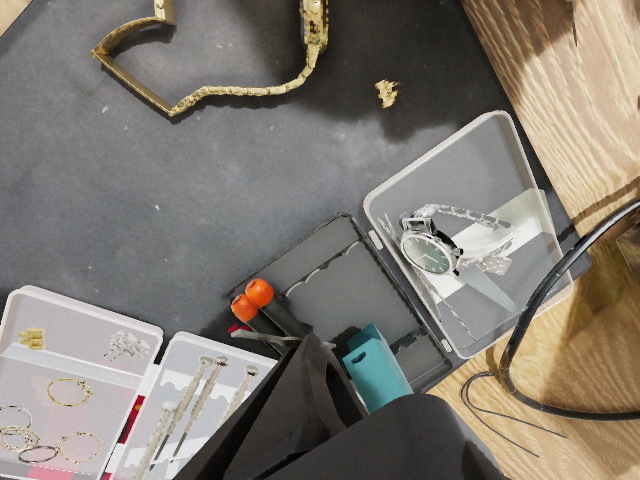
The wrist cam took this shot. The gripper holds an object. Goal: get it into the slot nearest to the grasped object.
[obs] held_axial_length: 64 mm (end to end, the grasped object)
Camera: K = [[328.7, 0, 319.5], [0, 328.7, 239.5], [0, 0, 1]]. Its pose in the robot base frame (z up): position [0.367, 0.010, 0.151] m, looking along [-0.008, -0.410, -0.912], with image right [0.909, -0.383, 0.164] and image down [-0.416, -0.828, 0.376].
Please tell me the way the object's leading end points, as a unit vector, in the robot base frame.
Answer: [0.27, -0.79, -0.54]
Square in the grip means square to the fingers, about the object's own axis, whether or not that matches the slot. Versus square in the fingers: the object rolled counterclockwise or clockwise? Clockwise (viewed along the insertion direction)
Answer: clockwise
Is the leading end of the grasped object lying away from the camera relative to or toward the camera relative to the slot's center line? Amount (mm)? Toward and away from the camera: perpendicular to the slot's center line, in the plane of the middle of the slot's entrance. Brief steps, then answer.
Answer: Leading end at (330, 348), slot at (359, 358)
Gap along the axis ≈ 15.6 mm
Pushed straight in, it lands at (344, 350)
Its miss has a component of 15.9 px away from the camera
Scale that way ≈ 1.93 px/mm
Offset = 15.9 / 1.93 = 8.2 mm
=> away, 8.2 mm
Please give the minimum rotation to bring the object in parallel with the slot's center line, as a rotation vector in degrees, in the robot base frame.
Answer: [0, 0, 0]
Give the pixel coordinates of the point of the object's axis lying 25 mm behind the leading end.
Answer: (302, 343)
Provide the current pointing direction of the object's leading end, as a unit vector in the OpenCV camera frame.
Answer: [0.46, 0.34, 0.82]
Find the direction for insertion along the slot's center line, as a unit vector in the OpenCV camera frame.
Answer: [0.46, 0.35, 0.82]
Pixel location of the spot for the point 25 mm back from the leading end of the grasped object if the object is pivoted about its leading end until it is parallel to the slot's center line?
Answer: (302, 342)
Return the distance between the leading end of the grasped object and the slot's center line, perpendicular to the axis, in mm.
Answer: 8.6 mm
